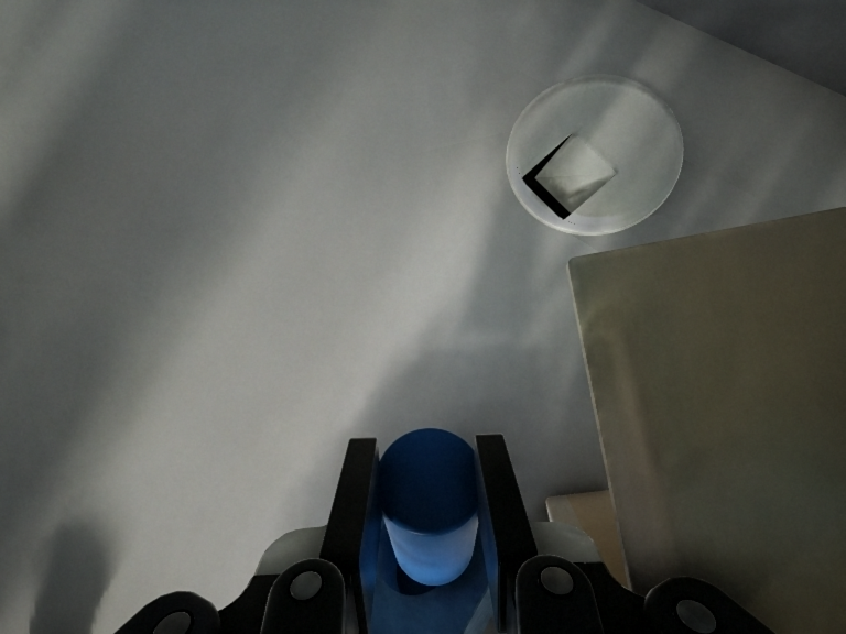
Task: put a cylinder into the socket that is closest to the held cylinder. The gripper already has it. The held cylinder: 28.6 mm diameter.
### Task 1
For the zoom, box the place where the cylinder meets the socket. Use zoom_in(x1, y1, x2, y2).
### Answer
zoom_in(360, 414, 580, 634)
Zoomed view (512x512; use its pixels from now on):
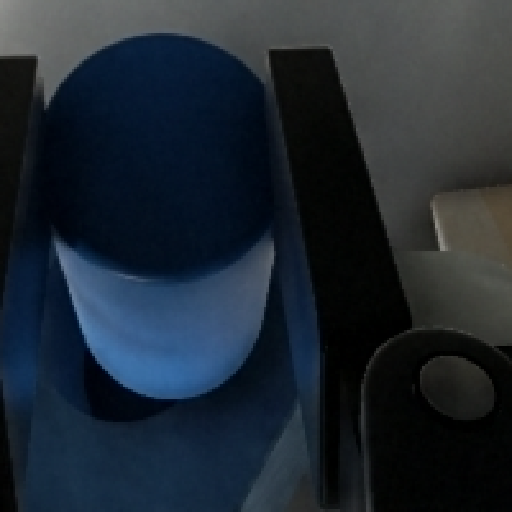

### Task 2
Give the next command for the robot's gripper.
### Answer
Tilt the cylinder's tail end 8° left, pivoting on its leading end. Move the cylinder 7.9 mm left and 1.3 mm toward the bottom of the picture. Then push it straight in.

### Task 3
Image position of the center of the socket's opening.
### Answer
(125, 313)

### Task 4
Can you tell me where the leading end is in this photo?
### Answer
(170, 294)

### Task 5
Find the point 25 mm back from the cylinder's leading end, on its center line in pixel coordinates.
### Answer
(167, 240)

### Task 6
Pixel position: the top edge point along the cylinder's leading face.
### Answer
(169, 199)

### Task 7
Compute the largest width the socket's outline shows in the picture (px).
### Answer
207 px

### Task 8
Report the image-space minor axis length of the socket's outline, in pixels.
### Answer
181 px

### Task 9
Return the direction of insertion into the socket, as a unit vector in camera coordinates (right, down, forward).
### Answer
[0.18, 0.66, 0.73]

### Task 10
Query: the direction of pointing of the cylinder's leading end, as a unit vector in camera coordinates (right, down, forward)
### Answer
[0.04, 0.67, 0.74]

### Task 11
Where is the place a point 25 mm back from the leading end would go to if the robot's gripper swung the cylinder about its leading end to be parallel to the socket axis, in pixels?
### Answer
(140, 242)

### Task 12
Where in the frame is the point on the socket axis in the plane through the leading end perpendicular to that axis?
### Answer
(119, 306)

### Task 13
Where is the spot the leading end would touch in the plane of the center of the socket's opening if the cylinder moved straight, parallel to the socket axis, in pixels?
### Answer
(174, 301)
